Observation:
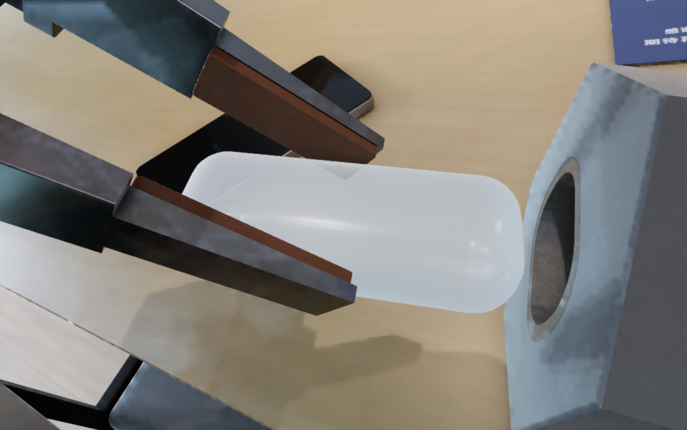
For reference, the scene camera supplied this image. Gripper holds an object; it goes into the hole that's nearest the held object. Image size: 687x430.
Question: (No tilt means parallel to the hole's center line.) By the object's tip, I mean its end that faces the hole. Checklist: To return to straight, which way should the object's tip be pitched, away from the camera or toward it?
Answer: The tip should be pitched 4° toward the camera.
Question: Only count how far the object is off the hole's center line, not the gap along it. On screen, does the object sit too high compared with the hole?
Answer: No
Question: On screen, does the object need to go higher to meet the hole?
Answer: Yes
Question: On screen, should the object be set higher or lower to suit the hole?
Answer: higher
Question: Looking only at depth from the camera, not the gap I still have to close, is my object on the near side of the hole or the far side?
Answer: It's on the far side.
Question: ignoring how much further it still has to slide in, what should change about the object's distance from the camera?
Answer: make it closer
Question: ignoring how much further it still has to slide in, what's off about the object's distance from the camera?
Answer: it's too far
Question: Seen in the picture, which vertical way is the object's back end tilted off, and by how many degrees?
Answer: Down, 6°
